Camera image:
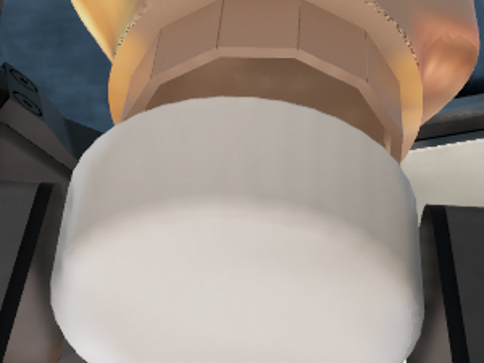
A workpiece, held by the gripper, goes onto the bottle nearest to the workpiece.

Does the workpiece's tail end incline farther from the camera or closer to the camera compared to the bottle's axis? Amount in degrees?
Farther, 7°
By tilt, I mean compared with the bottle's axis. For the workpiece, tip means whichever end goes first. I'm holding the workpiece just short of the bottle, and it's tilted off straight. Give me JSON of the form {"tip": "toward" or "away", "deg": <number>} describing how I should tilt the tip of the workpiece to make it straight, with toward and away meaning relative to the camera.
{"tip": "away", "deg": 7}
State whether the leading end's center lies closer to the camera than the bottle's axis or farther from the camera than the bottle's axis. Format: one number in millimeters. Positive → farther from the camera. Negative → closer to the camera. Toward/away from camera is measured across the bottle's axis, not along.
0.2
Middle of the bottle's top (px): (260, 160)
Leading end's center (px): (242, 216)
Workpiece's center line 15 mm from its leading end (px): (234, 326)
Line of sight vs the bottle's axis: 42°
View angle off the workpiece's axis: 52°
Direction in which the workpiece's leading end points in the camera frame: [0.08, -0.74, 0.67]
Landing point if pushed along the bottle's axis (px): (247, 161)
